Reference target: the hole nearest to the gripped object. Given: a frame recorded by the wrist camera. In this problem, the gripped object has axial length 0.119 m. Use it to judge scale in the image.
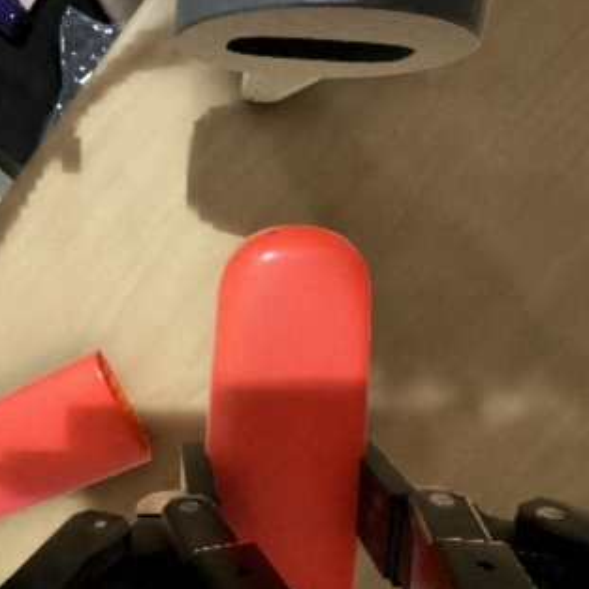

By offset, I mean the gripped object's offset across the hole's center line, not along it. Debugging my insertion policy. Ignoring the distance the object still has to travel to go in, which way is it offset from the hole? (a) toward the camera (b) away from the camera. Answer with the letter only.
b

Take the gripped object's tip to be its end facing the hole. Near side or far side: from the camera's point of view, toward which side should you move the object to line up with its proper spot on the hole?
Near side

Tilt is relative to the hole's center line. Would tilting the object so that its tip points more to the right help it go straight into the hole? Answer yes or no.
yes

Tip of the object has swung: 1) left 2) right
1

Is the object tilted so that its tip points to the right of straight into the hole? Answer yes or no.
no
